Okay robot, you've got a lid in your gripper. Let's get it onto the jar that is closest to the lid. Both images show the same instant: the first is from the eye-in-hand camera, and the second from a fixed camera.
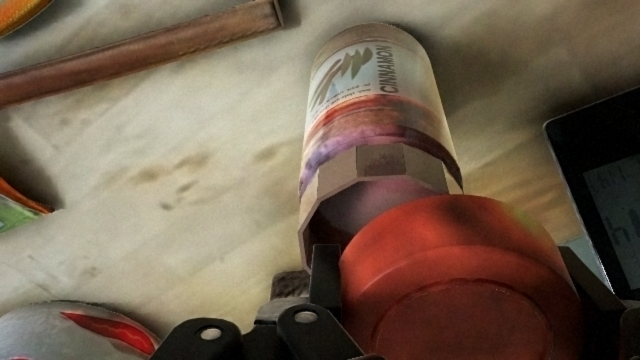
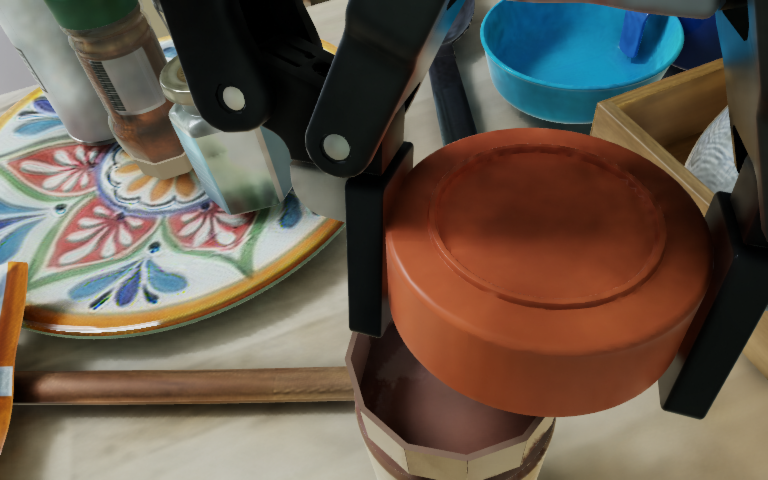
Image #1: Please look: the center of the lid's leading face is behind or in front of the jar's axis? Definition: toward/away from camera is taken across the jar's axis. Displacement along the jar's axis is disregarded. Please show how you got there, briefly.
Image #1: leading end at (446, 288), jar at (384, 246)
Image #2: leading end at (529, 285), jar at (453, 350)
Let g be the gap along the axis, d the offset away from image #1's camera, and s the offset to the right in image #1
s ≈ 15.4 mm
In image #1 it looks 11.9 mm out along the axis: 0.65 g + 0.76 d - 0.05 s = 11.9
In image #2 it looks 13.1 mm out along the axis: 0.47 g - 0.88 d - 0.05 s = 13.1
Solving: g = 23.3 mm, d = -3.3 mm
Answer: in front
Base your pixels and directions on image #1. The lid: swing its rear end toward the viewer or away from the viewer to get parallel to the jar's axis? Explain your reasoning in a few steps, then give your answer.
If it were straight, the lid would be seen about 45° from end-on
It's seen about 41° from end-on
Its rear end leans 45 - 41 = 4° toward the viewer, so its leading end points away from the viewer
Answer: away
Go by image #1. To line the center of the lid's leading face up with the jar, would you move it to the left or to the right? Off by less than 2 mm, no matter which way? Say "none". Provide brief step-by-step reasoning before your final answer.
Leading end at (446, 288), jar at (384, 246)
Gap along the axis ≈ 23.2 mm
Pushed straight on, it lands at (435, 231)
Its miss has a component of 53.3 px to the right
Scale that way ≈ 3.46 px/mm
Offset = 53.3 / 3.46 = 15.4 mm
Answer: left
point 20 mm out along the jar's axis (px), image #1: (387, 294)
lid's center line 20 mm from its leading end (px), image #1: (459, 346)
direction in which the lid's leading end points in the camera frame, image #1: [0.03, -0.50, 0.86]
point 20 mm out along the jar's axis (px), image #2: (452, 304)
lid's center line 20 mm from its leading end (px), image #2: (542, 216)
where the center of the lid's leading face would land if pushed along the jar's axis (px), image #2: (519, 341)
